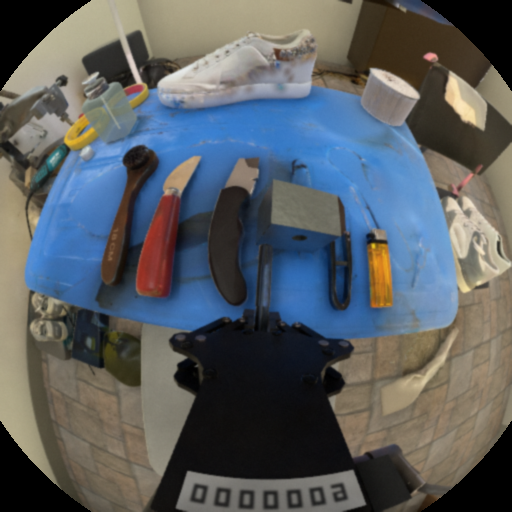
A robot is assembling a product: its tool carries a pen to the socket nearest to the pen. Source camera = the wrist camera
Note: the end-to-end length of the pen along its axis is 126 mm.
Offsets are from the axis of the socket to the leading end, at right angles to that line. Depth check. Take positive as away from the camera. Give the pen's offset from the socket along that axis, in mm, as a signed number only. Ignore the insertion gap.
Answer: +4.6

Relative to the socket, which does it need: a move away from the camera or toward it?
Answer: toward
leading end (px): (266, 245)
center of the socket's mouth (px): (299, 238)
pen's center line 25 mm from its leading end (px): (264, 275)
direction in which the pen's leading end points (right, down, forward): [0.08, -0.96, 0.28]
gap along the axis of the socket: 5.5 mm
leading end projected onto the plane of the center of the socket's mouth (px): (266, 238)
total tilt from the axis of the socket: 0 degrees
